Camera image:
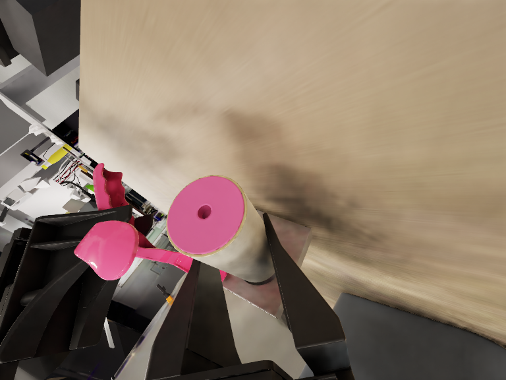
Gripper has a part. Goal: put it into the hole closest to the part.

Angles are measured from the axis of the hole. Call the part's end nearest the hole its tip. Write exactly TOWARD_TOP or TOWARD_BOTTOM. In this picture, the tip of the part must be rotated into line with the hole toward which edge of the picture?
TOWARD_BOTTOM
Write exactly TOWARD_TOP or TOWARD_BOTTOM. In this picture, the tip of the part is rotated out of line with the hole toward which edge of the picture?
TOWARD_TOP
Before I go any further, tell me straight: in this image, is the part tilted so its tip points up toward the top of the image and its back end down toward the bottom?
Yes
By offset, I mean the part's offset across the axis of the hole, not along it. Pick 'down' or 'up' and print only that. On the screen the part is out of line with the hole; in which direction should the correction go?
up
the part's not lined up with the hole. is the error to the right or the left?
to the right
